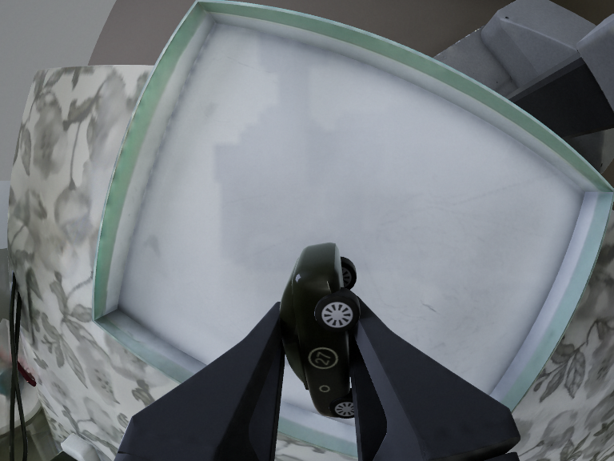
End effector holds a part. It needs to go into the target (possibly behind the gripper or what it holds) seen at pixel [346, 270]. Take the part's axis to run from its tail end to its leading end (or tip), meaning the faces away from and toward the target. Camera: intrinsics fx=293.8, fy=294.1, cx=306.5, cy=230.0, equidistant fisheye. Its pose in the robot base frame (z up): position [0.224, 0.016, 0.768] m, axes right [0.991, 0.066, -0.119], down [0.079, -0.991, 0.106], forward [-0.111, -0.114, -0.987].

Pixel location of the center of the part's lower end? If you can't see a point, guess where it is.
(336, 318)
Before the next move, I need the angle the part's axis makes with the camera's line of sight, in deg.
34.1 deg
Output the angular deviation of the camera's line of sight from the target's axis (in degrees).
14.0 deg
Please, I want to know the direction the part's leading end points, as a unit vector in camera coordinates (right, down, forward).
[0.11, -0.29, 0.95]
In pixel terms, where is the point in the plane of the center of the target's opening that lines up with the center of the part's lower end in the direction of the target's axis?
(337, 299)
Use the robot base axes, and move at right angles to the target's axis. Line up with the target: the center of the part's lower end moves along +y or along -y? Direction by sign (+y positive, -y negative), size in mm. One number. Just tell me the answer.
15
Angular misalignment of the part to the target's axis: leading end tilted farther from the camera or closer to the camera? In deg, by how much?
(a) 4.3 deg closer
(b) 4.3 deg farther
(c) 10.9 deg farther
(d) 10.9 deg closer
d
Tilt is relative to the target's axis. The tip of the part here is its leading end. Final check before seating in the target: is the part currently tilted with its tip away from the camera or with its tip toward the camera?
It is tilted with its tip 10.9° toward the camera.
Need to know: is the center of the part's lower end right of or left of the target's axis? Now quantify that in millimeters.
left, 4 mm
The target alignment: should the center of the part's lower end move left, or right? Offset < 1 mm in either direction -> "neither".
right
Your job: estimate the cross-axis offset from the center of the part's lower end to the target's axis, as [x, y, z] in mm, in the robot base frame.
[2.9, 15.0, 0.0]
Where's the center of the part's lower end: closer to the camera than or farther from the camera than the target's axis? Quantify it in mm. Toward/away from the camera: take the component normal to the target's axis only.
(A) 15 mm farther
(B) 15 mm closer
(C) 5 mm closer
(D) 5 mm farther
A
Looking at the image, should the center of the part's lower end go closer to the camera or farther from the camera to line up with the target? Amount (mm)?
closer, 15 mm
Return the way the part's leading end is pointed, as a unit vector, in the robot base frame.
[-0.02, 0.19, -0.98]
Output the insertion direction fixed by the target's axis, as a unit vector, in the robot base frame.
[0.00, 0.00, -1.00]
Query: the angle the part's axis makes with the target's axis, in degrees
10.9 deg
